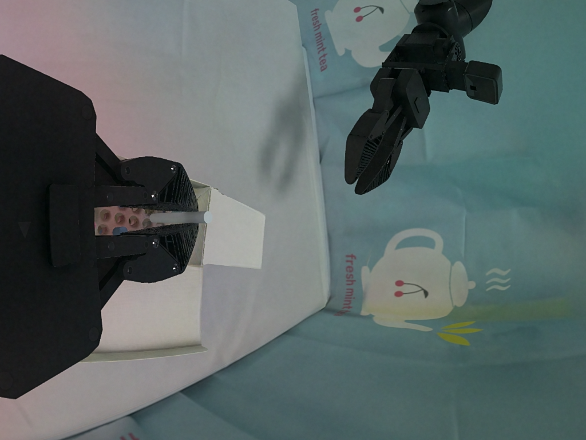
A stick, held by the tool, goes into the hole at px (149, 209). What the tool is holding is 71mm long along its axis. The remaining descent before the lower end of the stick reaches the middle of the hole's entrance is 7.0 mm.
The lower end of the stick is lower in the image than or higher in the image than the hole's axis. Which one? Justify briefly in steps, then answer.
Leading end at (153, 218), hole at (149, 209)
Gap along the axis ≈ 7.0 mm
Pushed straight in, it lands at (149, 218)
Its miss has a component of 8.9 px toward the bottom of the picture
Scale that way ≈ 1.12 px/mm
Offset = 8.9 / 1.12 = 7.9 mm
Final answer: lower
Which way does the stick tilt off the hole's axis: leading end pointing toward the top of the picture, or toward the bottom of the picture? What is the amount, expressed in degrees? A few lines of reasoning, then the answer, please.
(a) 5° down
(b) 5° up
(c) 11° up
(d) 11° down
Leading end at (153, 218)
50 mm back along its center line: (189, 217)
If it were straight, that would be at (180, 213)
The difference has a component of 5.5 px toward the bottom of the picture
At about 1.36 px/mm, that's 5.5 / 1.36 = 4.0 mm
Its tail end leans asin(4.0 / 50) = 5° that way, so its leading end points toward the top of the picture
Final answer: b
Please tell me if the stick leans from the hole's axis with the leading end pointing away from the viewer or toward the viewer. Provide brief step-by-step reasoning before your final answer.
If it were straight, the stick would be seen about 24° from end-on
It's seen about 33° from end-on
Its tail end leans 33 - 24 = 9° away from the viewer, so its leading end points toward the viewer
Final answer: toward
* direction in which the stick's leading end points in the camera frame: [-0.89, 0.00, 0.46]
